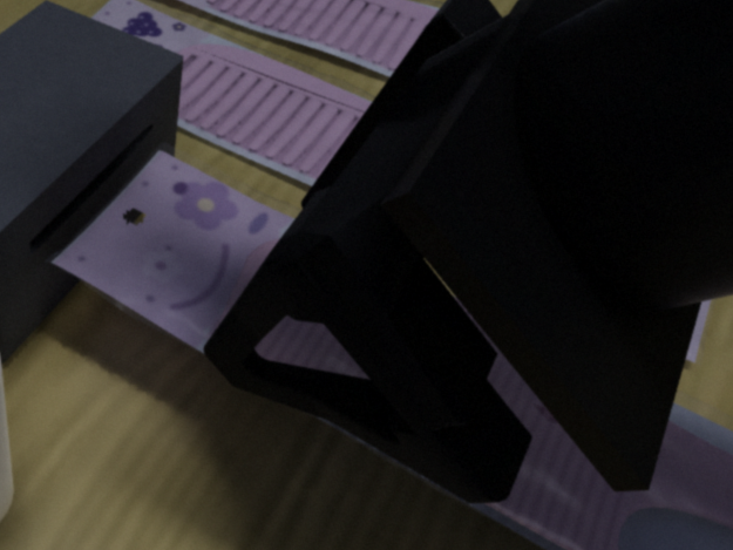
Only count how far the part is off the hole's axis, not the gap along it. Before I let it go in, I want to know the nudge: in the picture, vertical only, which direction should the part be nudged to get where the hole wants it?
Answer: Up
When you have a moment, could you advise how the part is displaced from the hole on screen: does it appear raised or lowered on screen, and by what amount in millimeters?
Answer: Lowered, 3.0 mm
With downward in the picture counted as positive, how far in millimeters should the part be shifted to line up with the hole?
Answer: -3.0 mm
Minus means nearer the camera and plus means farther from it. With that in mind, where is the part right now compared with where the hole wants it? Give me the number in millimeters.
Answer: +3.7 mm
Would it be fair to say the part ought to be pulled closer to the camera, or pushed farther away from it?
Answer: pulled
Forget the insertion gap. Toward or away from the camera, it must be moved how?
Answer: Toward the camera
